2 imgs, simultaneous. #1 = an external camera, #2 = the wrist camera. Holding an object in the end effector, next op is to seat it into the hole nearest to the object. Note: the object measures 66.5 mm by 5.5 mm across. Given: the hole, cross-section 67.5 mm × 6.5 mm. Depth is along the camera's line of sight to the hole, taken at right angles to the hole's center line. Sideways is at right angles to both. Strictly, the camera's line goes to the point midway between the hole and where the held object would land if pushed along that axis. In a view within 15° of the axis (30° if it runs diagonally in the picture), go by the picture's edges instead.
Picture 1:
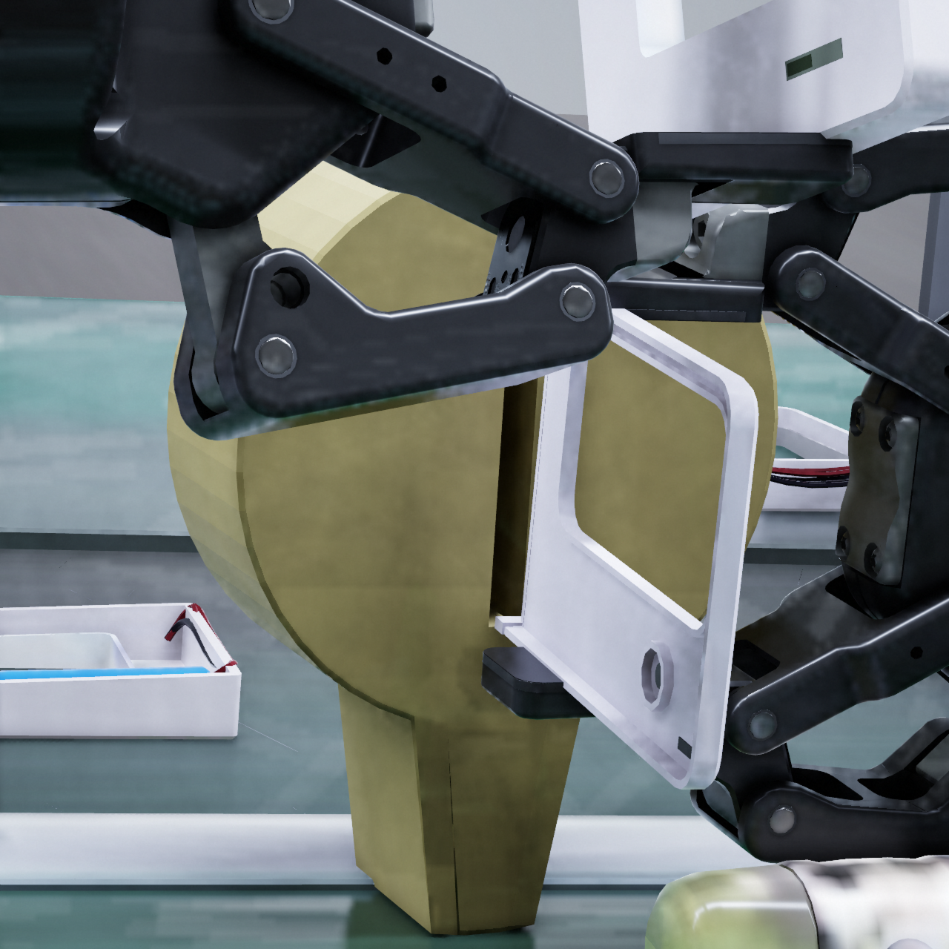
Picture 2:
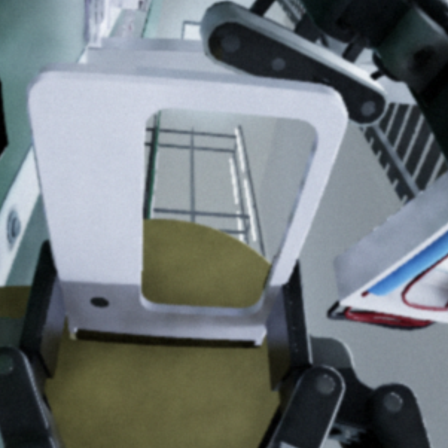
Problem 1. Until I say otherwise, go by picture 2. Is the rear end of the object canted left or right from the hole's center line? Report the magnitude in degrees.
1 deg left
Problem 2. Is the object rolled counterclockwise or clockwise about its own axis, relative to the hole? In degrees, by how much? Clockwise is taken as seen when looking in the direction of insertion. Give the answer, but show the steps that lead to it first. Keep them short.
Across its leading end, its midline runs from (70, 326) to (260, 338)
Matched to the hole, that would run from (70, 328) to (260, 336)
So it's rolled about 1° clockwise
So: 1 deg clockwise
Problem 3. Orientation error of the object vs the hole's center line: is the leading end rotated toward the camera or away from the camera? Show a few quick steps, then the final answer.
Leading end at (165, 335)
50 mm back along its center line: (174, 242)
If it were straight, that would be at (176, 259)
The difference has a component of 17.6 px away from the camera
At about 3.23 px/mm, that's 17.6 / 3.23 = 5.4 mm
Its rear end leans asin(5.4 / 50) = 6° that way, so its leading end points toward the camera
So: toward
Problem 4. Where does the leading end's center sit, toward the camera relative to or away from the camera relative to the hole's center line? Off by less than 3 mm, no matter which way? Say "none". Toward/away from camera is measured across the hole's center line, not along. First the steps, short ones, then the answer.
Picture 2: leading end at (165, 335), hole at (165, 337)
Picture 1: leading end at (525, 449), hole at (516, 444)
Let g be the gap along the axis, d the offset away from picture 2's camera, and s the offset to the right in picture 2
s ≈ -0.1 mm
In picture 2 it looks 1.0 mm out along the axis: 0.38 g + 0.92 d = 1.0
In picture 1 it looks 1.7 mm out along the axis: 0.47 g - 0.83 d - 0.3 s = 1.7
Solving: g = 3.2 mm, d = -0.2 mm
So: none
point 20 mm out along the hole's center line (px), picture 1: (564, 469)
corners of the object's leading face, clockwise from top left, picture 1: (529, 266), (556, 267), (520, 628), (494, 627)
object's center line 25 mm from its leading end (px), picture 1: (570, 482)
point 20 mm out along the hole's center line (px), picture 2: (169, 314)
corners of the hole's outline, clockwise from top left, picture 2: (71, 322), (259, 331), (260, 348), (69, 339)
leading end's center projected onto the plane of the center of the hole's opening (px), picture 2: (165, 338)
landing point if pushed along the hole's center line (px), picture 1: (517, 445)
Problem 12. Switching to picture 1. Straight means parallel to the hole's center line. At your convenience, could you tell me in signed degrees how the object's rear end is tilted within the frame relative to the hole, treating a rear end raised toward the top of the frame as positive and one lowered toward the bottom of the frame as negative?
-3°
